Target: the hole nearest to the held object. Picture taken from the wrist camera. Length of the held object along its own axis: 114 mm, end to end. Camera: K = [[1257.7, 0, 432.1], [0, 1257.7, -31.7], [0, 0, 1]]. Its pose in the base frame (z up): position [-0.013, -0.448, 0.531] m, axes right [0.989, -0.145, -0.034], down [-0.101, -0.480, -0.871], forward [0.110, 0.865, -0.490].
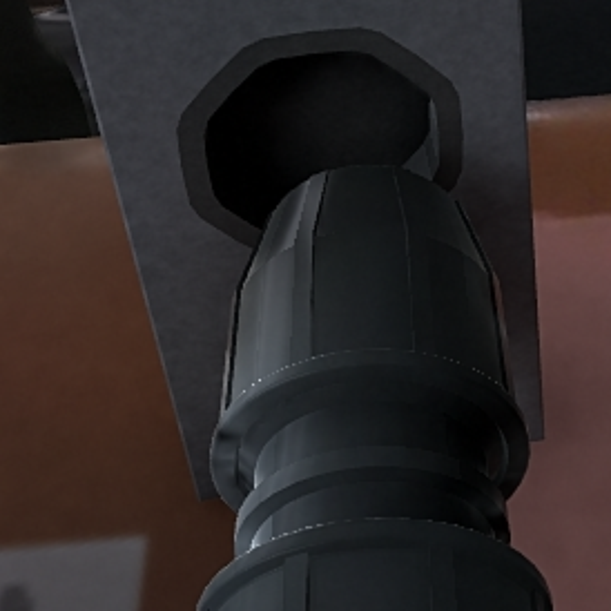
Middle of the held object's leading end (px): (366, 230)
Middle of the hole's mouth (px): (323, 150)
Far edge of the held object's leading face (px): (375, 295)
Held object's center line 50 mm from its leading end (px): (372, 491)
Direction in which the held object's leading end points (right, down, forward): [-0.06, -0.58, 0.82]
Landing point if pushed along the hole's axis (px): (361, 196)
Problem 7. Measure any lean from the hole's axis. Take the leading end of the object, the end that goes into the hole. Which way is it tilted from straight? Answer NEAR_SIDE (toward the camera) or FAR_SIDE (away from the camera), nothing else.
NEAR_SIDE
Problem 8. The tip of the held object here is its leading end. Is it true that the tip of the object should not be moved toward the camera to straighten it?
Yes
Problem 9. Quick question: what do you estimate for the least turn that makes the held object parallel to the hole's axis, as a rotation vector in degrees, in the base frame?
[-6, 0, 5]
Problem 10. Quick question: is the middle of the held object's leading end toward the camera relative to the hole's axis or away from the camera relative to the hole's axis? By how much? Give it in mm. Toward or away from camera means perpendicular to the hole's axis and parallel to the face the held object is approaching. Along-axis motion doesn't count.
Away, 12 mm
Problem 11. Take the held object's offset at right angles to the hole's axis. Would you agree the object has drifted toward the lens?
No
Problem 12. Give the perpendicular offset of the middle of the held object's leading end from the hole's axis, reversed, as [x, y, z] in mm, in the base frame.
[-6.0, 0.0, 11.3]
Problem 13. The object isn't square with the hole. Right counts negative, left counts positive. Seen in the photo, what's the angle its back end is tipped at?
5°
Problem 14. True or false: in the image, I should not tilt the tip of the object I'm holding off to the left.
False
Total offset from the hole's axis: 13 mm
